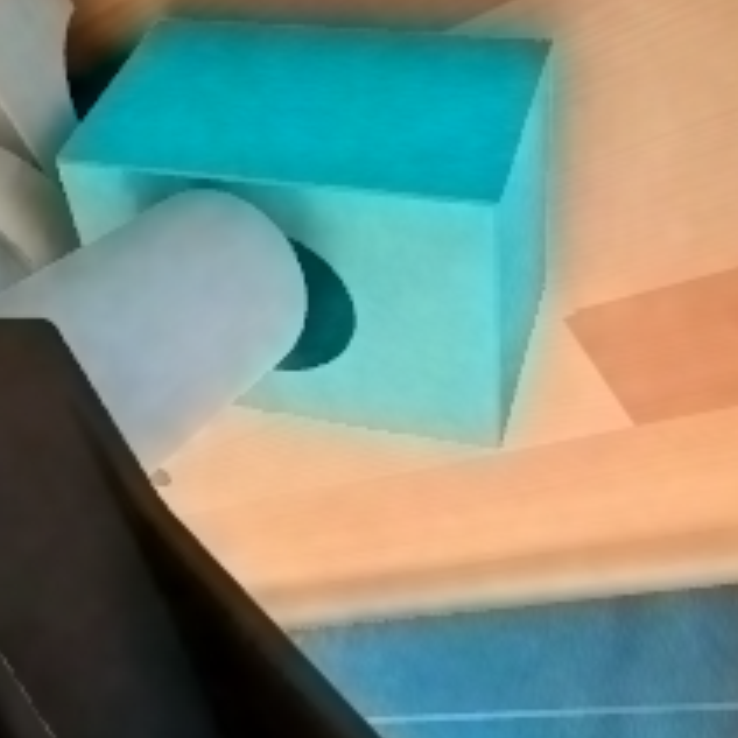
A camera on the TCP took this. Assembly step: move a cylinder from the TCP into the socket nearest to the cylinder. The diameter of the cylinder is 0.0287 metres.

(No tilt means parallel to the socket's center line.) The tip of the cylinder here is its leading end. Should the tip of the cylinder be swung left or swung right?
It should be swung left.
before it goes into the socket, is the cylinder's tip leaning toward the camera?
no
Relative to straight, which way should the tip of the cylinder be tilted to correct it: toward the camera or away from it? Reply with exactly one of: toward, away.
toward
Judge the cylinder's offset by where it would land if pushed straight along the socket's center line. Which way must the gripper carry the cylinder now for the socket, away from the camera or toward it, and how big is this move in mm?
Away from the camera, 5.0 mm.
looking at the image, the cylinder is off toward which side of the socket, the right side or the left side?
the left side
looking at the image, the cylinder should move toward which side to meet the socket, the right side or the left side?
the right side
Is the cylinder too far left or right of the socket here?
left
